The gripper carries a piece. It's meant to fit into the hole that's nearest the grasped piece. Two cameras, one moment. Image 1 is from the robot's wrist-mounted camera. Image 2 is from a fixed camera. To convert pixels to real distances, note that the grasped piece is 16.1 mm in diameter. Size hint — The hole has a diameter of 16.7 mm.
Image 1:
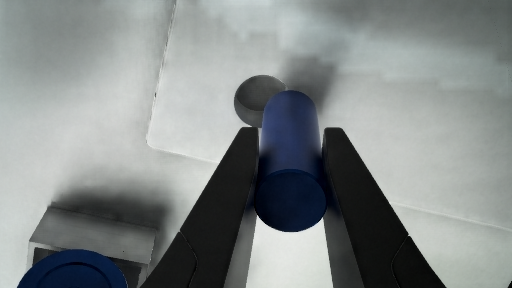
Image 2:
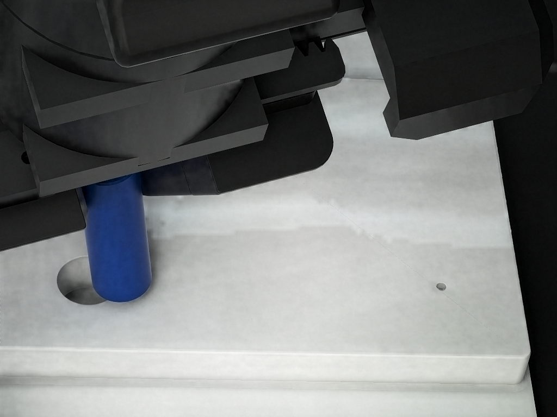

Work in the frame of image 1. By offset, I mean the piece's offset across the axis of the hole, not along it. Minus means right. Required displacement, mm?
7.3 mm
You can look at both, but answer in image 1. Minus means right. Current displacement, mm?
-7.3 mm
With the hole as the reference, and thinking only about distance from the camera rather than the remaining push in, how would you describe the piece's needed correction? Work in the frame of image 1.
Closer to the camera
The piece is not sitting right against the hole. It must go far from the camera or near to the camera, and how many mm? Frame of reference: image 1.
Near to the camera, by 5.4 mm.
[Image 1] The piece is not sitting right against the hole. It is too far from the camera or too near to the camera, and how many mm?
Too far from the camera, by 5.4 mm.
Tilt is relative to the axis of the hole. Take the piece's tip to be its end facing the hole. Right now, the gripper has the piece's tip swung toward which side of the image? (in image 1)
Right
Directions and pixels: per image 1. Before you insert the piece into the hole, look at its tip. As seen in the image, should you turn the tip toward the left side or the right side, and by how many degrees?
The left side, 6 degrees
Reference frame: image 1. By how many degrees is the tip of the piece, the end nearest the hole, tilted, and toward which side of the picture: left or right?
6° to the right
